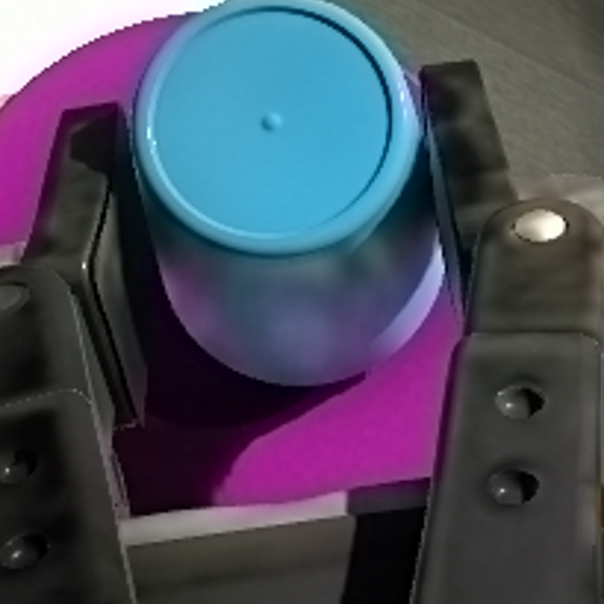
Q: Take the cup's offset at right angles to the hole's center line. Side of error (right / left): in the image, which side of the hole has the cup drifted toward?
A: Right
